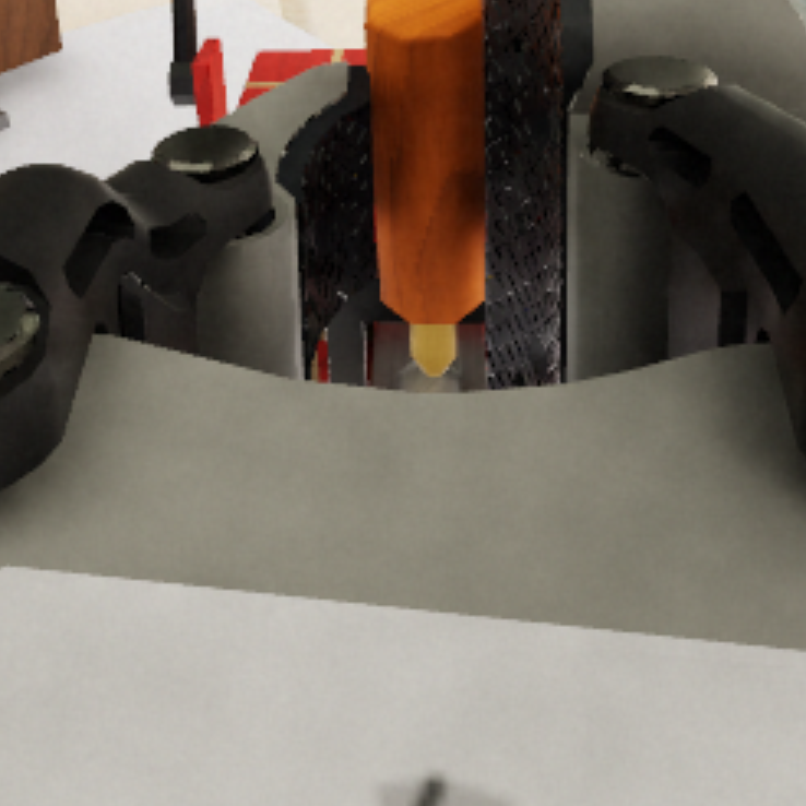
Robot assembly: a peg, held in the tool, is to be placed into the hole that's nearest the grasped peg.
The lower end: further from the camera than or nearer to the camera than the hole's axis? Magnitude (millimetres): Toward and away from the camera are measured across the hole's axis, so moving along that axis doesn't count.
Further, 0.5 mm

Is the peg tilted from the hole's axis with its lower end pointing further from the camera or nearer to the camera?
Further

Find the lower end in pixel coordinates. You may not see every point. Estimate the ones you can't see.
[434, 368]

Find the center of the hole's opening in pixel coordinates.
[428, 382]

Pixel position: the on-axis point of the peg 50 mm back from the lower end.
[425, 70]

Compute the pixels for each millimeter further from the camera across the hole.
5.0

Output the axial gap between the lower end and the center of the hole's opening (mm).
2.0 mm

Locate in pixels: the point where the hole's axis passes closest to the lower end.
[428, 370]

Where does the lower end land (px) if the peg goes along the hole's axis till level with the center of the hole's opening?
[434, 380]

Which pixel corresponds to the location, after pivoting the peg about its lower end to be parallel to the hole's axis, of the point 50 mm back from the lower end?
[423, 27]
